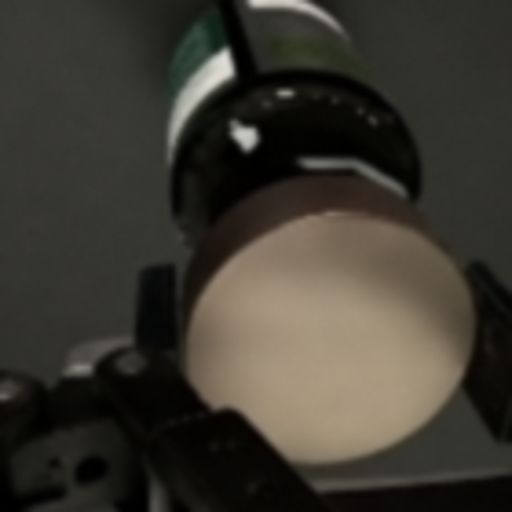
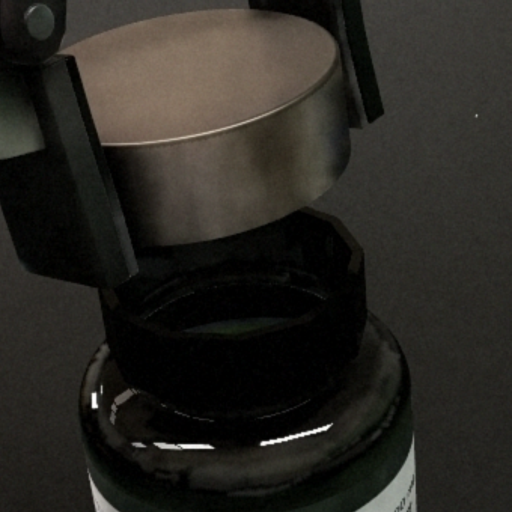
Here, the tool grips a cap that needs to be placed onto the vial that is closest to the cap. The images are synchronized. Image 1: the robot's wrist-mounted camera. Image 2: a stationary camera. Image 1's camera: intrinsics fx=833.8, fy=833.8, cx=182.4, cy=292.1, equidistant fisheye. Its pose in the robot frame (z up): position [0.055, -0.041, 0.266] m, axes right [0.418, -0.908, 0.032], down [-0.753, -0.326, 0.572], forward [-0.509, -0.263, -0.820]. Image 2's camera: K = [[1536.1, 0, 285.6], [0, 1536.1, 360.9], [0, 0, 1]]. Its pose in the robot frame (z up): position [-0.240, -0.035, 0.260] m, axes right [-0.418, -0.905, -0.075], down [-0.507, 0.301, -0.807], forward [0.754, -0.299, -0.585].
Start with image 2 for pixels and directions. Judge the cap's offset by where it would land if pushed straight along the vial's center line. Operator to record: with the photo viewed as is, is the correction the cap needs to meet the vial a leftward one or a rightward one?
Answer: Rightward
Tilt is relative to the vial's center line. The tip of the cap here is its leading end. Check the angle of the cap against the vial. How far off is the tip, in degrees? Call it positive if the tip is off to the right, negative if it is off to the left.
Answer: +4°
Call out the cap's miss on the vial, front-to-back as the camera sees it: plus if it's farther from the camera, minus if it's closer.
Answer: -0.8 mm
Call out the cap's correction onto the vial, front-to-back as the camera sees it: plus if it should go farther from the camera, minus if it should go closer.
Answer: +0.8 mm
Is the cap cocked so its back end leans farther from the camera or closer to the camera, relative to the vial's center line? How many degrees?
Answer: 3° farther
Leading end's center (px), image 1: [317, 300]
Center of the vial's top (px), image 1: [317, 255]
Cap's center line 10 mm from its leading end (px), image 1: [326, 328]
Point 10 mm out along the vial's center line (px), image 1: [325, 280]
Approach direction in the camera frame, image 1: [-0.03, -0.57, 0.82]
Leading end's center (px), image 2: [194, 168]
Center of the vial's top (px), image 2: [229, 263]
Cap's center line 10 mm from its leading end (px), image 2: [183, 115]
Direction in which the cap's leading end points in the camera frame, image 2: [0.14, 0.83, 0.54]
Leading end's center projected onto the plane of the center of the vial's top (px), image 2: [206, 268]
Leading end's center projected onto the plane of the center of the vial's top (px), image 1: [302, 246]
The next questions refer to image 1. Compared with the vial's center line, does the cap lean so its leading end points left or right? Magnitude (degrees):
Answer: 1° left
